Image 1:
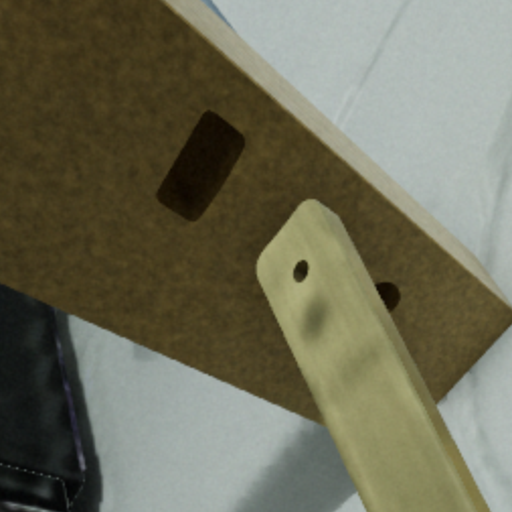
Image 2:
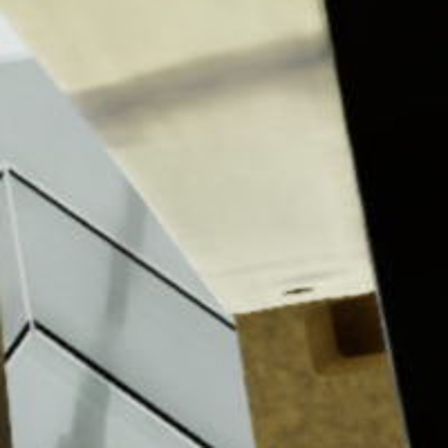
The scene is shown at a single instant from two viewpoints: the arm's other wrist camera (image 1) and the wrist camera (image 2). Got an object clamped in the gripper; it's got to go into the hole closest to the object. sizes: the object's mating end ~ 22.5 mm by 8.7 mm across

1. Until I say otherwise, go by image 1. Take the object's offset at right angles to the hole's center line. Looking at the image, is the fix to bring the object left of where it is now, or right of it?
The fix is to bring it left.

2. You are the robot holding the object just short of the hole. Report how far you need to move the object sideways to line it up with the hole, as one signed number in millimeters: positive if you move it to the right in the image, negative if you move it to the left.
-12.6 mm

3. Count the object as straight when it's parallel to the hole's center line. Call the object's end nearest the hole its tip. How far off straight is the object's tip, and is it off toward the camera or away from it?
10.6°, toward the camera

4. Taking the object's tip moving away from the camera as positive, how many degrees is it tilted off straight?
-10.6°

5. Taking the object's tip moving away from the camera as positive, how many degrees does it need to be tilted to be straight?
10.6°

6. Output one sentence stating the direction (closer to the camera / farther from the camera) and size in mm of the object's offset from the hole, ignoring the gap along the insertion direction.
The object is 5.0 mm farther from the camera.
